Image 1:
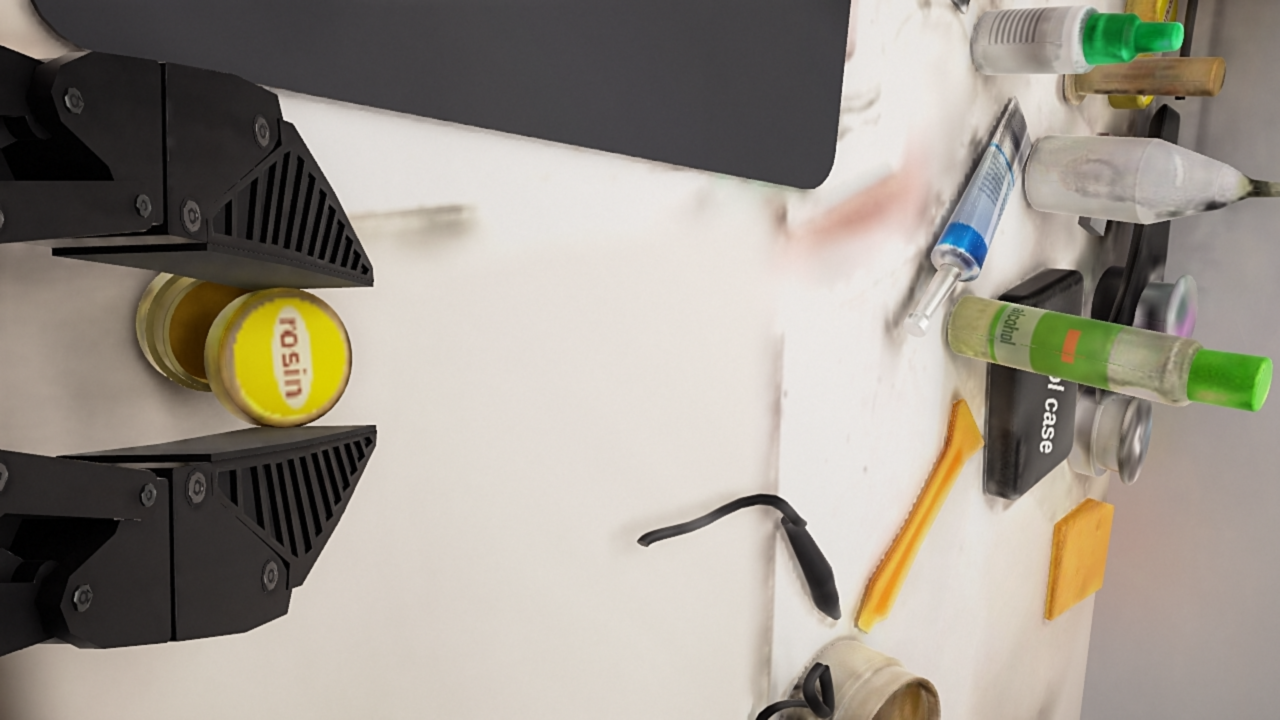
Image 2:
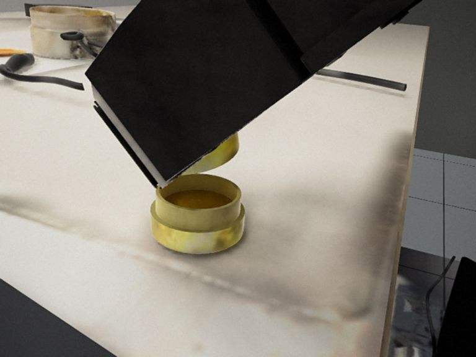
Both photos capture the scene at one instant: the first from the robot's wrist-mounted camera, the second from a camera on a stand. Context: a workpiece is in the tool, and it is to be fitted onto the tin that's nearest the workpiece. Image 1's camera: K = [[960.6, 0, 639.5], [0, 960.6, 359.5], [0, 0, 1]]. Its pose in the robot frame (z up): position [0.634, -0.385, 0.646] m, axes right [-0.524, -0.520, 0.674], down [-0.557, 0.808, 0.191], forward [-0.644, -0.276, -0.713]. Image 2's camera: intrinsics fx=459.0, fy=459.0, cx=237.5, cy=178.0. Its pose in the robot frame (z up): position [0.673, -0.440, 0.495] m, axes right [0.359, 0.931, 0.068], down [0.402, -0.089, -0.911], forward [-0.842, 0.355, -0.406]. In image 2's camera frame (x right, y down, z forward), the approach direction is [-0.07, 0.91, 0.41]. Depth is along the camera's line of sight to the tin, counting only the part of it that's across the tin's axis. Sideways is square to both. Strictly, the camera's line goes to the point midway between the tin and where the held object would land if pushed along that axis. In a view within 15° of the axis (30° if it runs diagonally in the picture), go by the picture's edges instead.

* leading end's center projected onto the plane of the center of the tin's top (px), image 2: (191, 181)
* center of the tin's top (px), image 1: (227, 331)
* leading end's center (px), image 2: (192, 150)
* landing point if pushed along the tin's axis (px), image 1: (254, 349)
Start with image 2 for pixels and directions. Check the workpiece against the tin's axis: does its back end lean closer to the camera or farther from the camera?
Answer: closer
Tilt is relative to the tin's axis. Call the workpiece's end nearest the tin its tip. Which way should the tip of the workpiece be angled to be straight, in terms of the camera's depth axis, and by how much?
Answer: Toward the camera, 7°
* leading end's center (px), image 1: (273, 358)
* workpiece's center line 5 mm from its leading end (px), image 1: (284, 357)
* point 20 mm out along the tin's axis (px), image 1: (263, 348)
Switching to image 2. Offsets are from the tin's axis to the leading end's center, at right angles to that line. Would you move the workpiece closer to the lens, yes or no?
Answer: Yes
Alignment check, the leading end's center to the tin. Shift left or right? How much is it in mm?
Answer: right, 2.4 mm
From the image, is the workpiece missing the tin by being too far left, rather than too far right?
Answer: Yes
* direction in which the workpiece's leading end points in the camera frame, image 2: [0.11, 0.84, 0.53]
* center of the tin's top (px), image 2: (198, 190)
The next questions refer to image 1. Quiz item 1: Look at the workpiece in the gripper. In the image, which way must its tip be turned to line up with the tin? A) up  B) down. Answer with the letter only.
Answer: A
